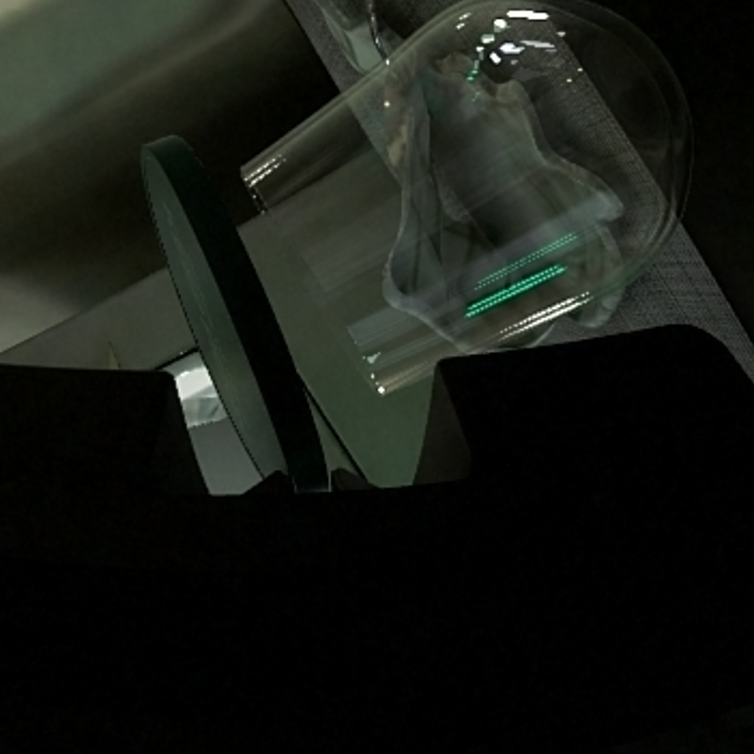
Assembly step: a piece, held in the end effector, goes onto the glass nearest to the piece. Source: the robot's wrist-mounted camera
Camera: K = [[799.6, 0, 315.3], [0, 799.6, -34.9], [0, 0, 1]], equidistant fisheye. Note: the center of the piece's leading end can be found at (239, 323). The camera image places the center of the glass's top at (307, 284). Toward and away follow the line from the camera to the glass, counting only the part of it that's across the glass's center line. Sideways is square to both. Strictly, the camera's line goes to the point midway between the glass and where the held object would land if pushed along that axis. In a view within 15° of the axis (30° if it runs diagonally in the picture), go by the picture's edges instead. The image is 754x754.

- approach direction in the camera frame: [0.85, -0.46, 0.25]
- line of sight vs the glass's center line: 87.4 degrees
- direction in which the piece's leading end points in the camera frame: [0.90, -0.25, 0.37]
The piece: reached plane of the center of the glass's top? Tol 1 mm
no
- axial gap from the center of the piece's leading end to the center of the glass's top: 18.6 mm
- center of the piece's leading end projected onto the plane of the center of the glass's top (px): (312, 280)
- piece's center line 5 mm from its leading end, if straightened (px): (219, 334)
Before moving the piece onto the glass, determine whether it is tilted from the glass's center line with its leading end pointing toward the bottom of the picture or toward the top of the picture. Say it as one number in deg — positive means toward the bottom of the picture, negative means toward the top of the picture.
+8.6
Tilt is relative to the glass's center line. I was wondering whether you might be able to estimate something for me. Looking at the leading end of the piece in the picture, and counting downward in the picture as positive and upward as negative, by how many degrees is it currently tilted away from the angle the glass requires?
+8.6°
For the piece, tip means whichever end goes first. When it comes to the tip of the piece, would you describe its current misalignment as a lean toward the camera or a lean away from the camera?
Away
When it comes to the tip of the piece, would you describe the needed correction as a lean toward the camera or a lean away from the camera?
Toward
